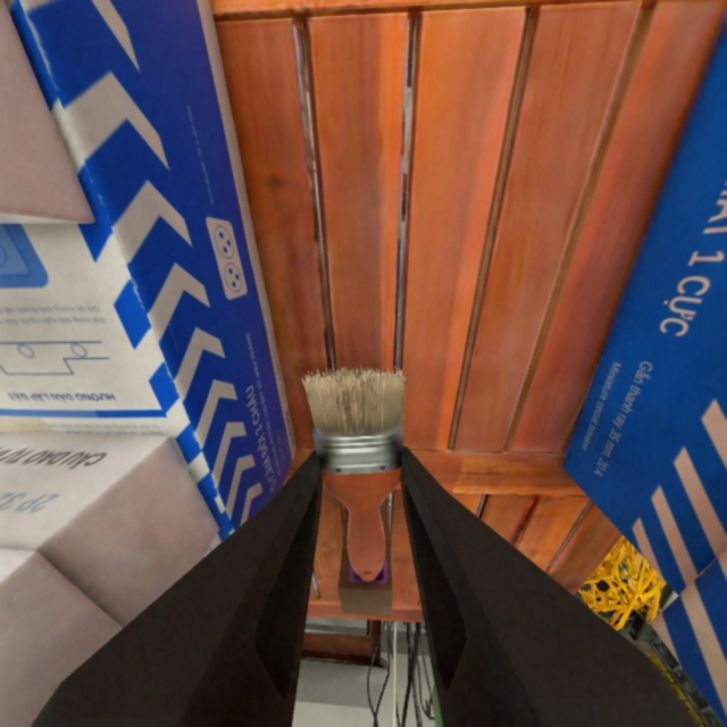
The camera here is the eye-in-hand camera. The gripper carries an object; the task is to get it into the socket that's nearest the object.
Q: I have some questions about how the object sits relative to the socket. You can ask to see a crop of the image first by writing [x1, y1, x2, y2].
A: [320, 500, 450, 630]
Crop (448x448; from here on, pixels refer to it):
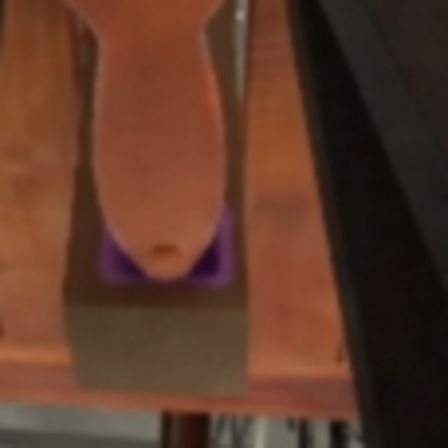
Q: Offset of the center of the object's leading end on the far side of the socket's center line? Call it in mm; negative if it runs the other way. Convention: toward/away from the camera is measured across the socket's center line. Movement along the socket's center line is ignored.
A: -3
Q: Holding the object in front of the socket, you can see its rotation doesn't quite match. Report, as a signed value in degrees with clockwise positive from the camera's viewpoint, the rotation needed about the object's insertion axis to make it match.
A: +4 degrees
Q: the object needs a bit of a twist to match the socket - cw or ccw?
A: cw
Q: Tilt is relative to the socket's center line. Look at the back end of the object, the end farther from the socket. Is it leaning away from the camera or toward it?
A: Toward it
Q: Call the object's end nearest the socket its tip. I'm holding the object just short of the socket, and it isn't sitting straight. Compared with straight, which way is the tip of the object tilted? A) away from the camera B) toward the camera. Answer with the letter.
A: A
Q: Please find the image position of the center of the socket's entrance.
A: (166, 241)
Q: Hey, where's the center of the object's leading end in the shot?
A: (166, 256)
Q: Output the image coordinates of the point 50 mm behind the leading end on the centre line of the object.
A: (158, 129)
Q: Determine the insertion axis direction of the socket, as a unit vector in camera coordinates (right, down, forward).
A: [0.04, 0.90, 0.43]
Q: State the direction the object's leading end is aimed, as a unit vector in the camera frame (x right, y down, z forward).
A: [0.04, 0.87, 0.49]
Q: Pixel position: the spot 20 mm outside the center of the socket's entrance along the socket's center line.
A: (163, 187)
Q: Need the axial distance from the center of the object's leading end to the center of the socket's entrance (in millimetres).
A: 2 mm
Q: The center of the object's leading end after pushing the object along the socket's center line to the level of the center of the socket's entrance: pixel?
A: (167, 260)
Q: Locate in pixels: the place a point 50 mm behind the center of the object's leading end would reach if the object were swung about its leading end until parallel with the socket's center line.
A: (158, 108)
